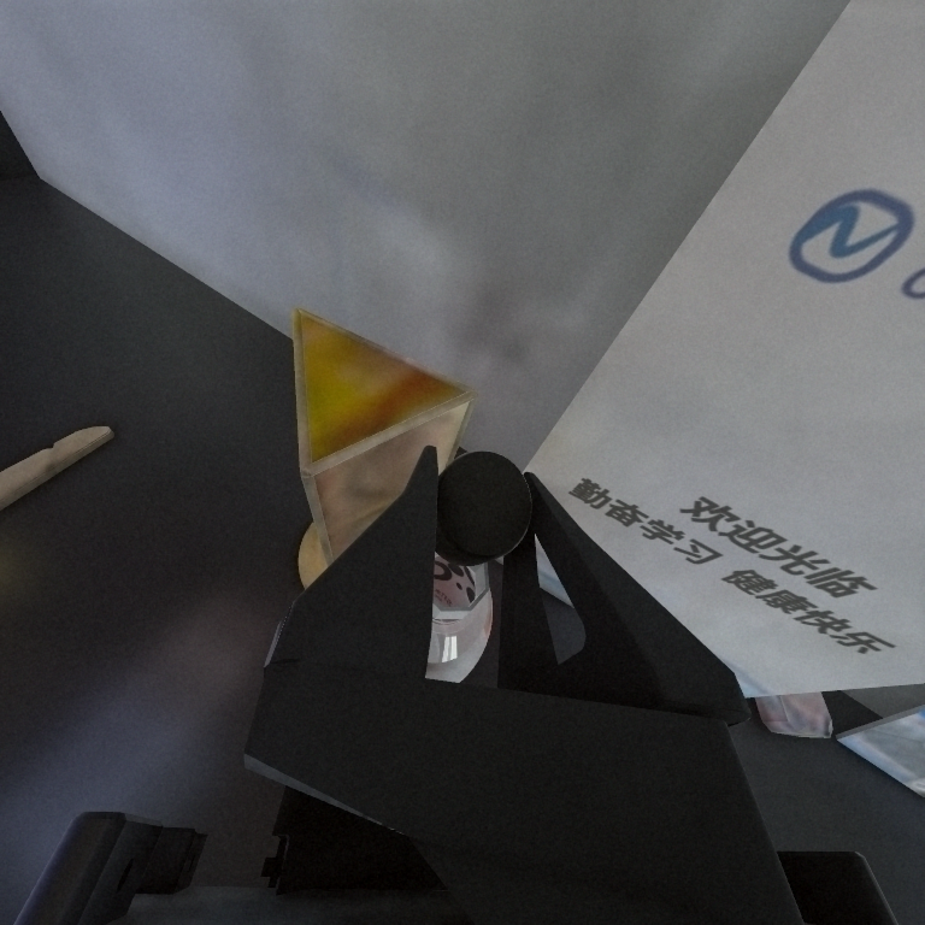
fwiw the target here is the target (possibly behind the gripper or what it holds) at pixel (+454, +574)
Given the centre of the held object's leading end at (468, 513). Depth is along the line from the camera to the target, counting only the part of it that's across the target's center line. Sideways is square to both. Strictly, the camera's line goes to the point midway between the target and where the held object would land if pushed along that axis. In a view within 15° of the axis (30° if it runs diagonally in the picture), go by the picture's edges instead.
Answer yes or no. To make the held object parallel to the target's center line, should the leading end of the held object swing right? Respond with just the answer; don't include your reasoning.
Yes
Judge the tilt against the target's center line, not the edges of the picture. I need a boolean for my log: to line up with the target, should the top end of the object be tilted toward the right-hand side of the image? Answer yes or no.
no
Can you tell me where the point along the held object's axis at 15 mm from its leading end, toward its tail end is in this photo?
(484, 503)
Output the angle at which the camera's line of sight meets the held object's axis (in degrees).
22 degrees
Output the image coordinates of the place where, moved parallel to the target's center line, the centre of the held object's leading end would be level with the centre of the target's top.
(451, 544)
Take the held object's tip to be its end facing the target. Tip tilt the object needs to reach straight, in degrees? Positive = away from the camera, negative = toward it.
-10°
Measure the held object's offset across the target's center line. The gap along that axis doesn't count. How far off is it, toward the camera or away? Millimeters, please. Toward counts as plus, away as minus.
-9 mm
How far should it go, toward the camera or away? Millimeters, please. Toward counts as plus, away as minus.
+9 mm
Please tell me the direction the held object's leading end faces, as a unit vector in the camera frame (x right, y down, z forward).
[-0.30, 0.31, 0.90]
